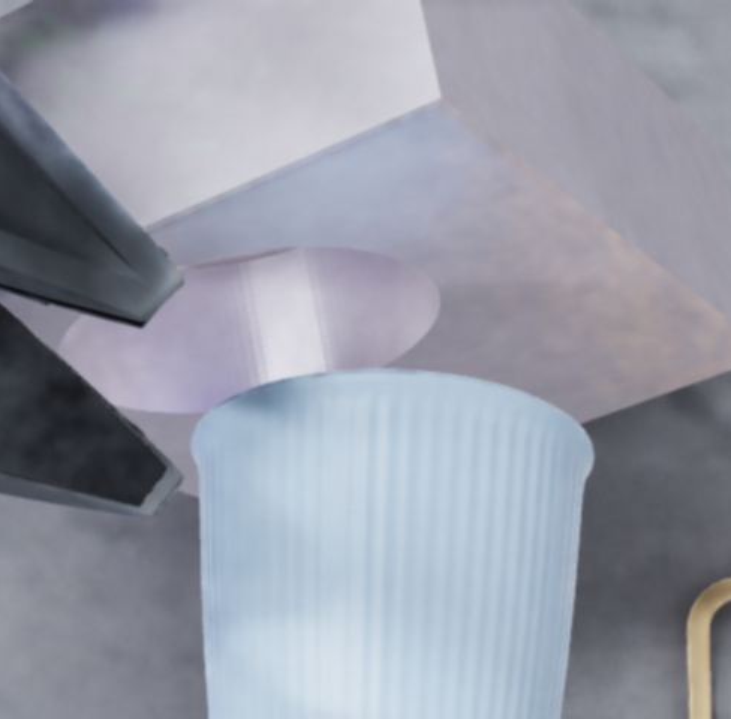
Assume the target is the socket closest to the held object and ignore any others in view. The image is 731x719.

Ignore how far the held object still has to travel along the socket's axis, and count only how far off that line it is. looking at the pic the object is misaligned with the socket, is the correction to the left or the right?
to the left

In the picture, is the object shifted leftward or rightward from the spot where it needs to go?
It's shifted rightward.

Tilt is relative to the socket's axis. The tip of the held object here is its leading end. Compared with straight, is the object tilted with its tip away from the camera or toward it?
It's tilted with its tip away from the camera.

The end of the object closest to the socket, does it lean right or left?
It leans right.

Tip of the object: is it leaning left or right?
Right.

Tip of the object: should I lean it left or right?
Left.

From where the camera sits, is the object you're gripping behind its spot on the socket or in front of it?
In front
